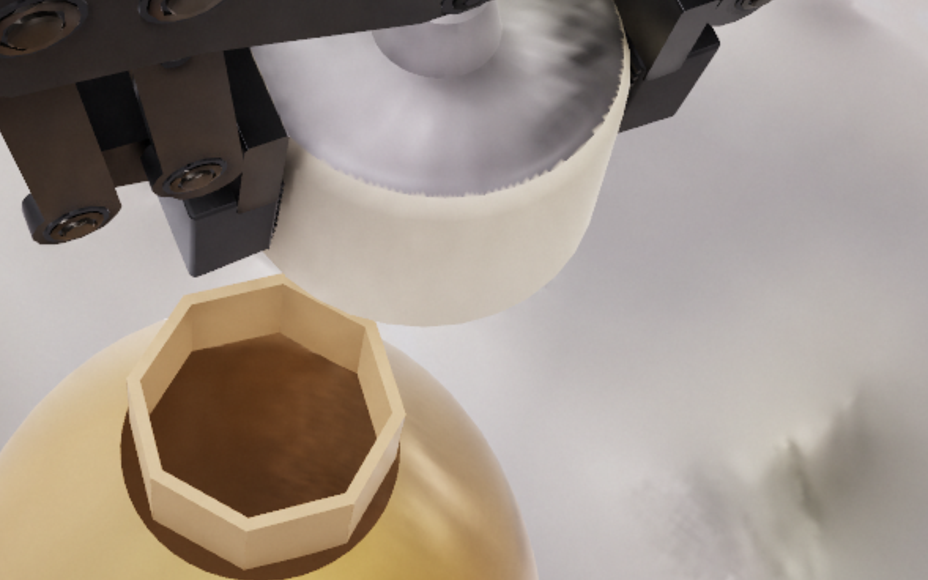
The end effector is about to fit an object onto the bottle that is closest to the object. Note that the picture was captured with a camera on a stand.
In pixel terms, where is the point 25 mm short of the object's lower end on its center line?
x=438, y=24
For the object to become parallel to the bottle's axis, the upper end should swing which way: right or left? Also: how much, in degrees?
right, 0.7 deg
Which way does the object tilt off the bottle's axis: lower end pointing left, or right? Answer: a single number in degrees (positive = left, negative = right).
-0.7
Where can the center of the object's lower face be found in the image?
x=414, y=169
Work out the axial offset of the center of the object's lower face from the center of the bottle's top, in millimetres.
32.1 mm
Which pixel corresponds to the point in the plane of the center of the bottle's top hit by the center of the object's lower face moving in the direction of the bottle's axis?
x=387, y=310
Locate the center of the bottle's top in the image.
x=266, y=396
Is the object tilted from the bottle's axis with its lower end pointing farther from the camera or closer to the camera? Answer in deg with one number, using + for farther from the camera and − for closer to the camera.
-1.1
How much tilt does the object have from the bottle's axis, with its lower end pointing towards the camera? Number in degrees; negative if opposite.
1.1
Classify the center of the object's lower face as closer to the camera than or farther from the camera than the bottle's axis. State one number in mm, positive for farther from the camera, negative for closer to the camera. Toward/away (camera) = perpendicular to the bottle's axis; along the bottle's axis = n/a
12.7
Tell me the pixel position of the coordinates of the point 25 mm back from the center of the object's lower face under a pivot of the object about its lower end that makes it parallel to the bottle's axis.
x=441, y=29
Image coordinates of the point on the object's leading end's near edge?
x=395, y=331
